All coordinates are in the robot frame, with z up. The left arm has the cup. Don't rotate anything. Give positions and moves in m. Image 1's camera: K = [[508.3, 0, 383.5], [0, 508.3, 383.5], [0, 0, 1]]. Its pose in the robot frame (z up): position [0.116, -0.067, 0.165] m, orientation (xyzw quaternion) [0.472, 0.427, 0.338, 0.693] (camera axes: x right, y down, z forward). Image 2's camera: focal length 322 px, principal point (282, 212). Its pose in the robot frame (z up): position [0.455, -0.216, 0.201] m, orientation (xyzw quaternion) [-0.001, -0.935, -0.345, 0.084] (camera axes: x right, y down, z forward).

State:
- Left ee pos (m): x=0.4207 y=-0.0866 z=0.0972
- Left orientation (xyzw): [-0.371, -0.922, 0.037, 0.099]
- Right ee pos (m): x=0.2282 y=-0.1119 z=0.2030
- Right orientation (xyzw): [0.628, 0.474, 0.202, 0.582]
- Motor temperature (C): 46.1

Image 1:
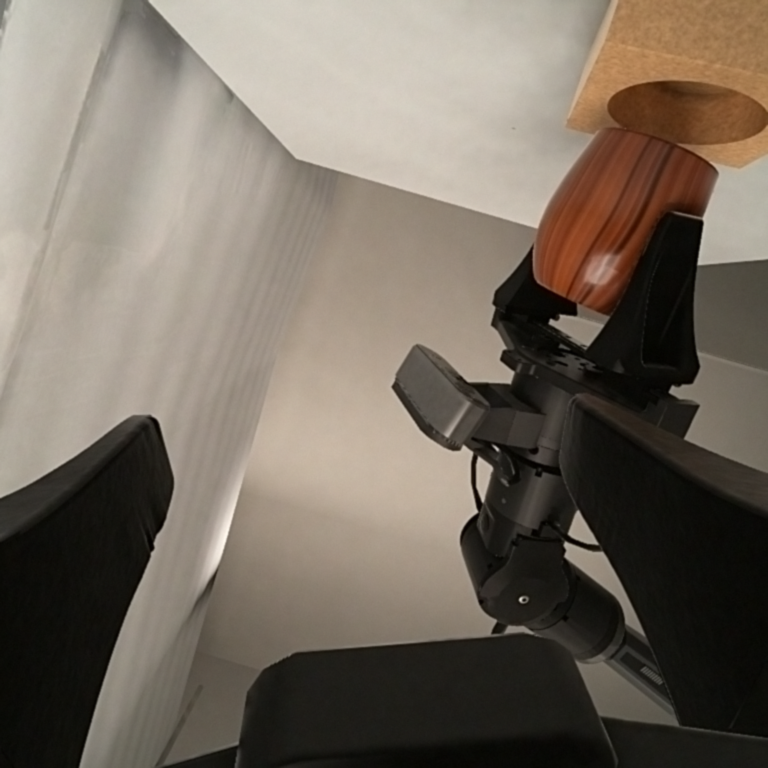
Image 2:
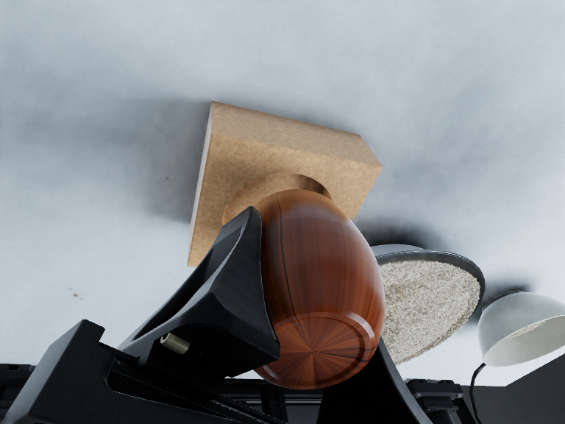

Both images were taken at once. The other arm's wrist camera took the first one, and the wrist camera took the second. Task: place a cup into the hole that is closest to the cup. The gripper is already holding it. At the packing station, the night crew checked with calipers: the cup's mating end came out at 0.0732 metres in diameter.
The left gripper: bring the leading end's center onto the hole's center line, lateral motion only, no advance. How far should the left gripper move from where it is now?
x=0.0055 y=0.0055 z=0.0000
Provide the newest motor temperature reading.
46.1 C
